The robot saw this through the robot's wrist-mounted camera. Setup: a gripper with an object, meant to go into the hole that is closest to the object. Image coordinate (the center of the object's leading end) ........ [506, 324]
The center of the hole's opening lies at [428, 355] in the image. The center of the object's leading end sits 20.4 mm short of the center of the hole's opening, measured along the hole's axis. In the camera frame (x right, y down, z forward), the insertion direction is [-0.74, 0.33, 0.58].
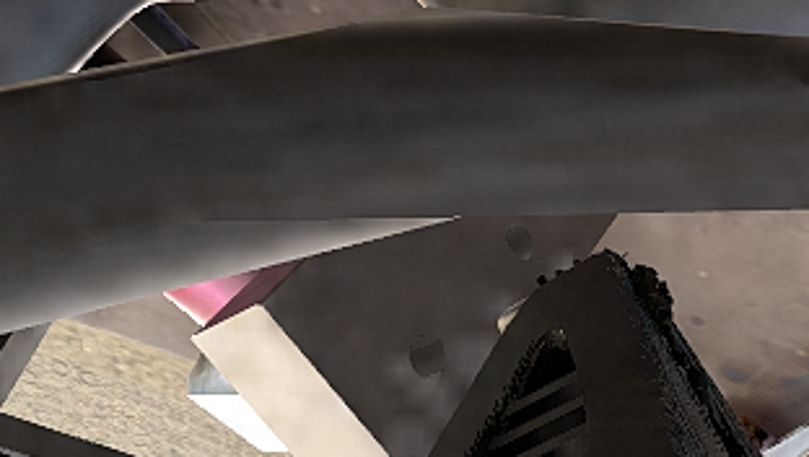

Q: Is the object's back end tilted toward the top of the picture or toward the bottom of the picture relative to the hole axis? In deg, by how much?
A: 0°
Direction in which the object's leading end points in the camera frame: [-0.73, 0.32, 0.60]
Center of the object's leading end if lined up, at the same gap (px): [515, 320]
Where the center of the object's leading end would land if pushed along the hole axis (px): [419, 359]
